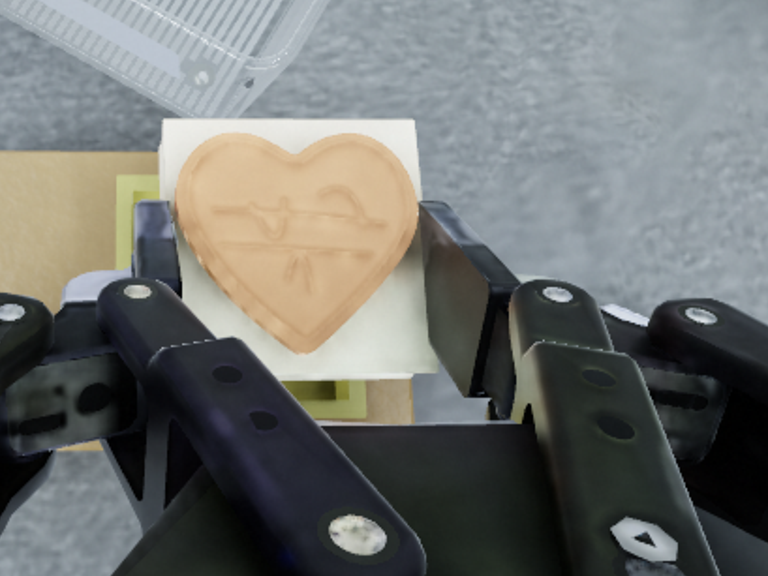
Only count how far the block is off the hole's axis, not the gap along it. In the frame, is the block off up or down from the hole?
up

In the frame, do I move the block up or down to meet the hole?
down

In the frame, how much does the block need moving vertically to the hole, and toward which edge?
3 mm, toward the bottom edge

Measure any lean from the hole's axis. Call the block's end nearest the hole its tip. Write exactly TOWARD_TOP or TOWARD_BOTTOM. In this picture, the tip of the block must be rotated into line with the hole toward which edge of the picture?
TOWARD_TOP

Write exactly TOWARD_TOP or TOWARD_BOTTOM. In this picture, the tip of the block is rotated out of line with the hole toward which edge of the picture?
TOWARD_BOTTOM

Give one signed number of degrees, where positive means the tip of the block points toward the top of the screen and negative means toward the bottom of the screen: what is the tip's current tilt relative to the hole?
-2

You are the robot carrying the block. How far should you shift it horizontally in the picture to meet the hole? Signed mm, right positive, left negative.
-6 mm
